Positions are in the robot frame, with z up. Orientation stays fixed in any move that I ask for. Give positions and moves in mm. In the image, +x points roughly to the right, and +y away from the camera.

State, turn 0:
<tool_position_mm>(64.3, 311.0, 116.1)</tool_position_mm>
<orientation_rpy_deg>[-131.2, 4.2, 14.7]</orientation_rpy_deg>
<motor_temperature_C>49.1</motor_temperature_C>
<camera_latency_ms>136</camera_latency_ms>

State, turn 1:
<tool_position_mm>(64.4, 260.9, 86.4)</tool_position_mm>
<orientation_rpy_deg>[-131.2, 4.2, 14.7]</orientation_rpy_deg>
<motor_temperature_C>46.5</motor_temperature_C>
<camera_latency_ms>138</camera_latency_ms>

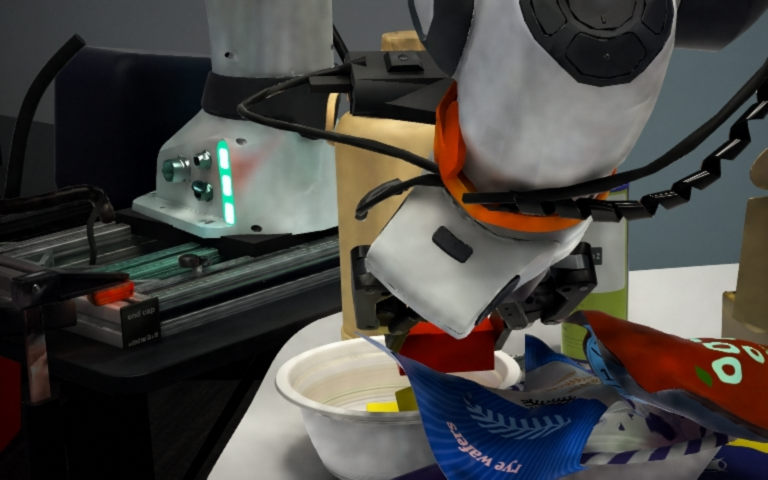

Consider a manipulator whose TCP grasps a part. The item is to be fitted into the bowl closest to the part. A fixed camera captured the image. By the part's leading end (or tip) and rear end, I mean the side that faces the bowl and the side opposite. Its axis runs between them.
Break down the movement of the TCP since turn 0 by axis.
(0.1, -50.1, -29.7)
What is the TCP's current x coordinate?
64.4 mm
